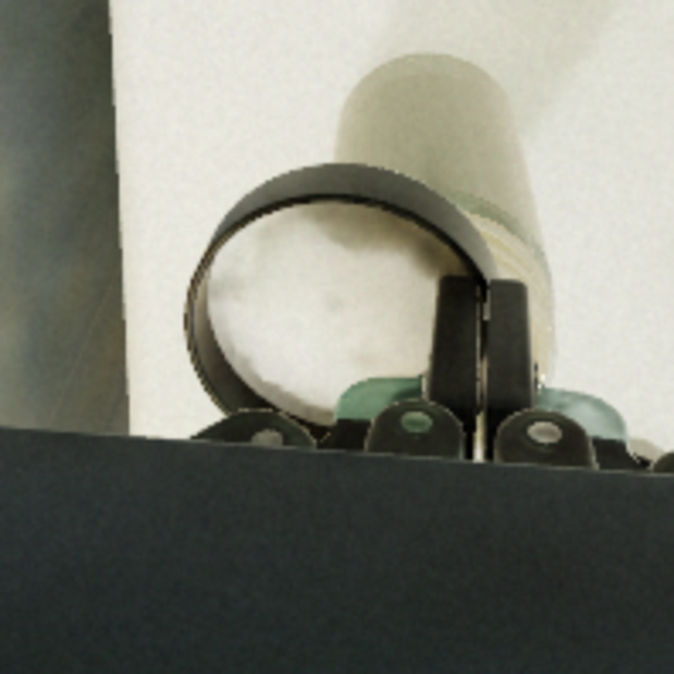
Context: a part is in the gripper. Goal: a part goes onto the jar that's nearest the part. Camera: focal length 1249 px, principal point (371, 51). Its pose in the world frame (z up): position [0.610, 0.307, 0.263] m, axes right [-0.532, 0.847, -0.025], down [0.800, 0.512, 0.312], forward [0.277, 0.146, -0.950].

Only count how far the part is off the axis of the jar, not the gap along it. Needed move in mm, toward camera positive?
-16.1 mm

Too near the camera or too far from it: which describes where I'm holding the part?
Too near the camera.

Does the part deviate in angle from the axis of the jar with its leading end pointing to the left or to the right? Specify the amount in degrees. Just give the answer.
right, 5 degrees

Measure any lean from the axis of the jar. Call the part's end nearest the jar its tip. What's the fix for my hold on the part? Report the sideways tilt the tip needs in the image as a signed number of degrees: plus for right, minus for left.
-5°

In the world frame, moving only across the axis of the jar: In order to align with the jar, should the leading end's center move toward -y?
no

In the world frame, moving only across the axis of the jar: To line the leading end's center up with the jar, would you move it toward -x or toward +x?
+x

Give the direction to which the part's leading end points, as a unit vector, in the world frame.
[-0.04, 0.07, -1.00]

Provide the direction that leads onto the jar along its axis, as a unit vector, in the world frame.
[0.00, 0.00, -1.00]

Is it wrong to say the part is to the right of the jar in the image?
Yes

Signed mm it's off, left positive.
14.7 mm

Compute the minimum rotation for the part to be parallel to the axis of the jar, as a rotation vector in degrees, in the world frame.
[-4, -2, 0]

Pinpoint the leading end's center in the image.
(351, 297)

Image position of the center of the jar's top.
(434, 357)

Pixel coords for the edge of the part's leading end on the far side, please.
(350, 427)

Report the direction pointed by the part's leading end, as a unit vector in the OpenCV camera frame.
[0.11, -0.31, 0.94]

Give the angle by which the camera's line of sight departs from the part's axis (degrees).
30 degrees

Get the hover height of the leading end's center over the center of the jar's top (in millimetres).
7.6 mm

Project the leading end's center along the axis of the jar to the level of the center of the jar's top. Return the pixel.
(352, 276)

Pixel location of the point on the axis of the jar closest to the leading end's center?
(435, 381)

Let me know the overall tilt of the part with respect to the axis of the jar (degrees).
5 degrees
